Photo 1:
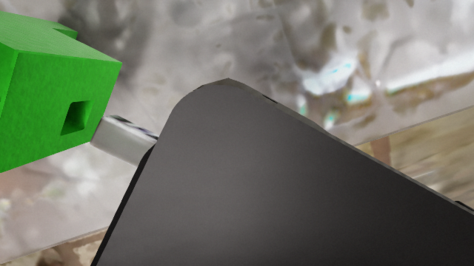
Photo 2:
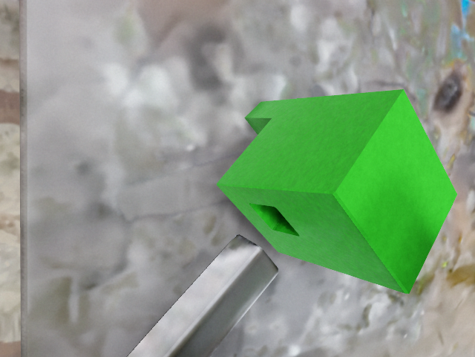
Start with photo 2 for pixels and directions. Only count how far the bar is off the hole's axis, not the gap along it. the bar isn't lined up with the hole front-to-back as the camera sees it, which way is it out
forward, toward the camera

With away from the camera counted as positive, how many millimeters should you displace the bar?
1 mm

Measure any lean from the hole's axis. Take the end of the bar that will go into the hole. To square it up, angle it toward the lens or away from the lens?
Away from the lens

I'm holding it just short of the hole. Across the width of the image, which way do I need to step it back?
To the left.

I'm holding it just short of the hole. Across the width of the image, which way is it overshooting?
To the right.

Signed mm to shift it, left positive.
2 mm

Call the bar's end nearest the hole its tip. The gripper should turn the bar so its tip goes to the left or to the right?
So the tip goes to the left.

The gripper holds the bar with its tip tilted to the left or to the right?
The tip is tilted to the right.

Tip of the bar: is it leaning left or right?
Right.
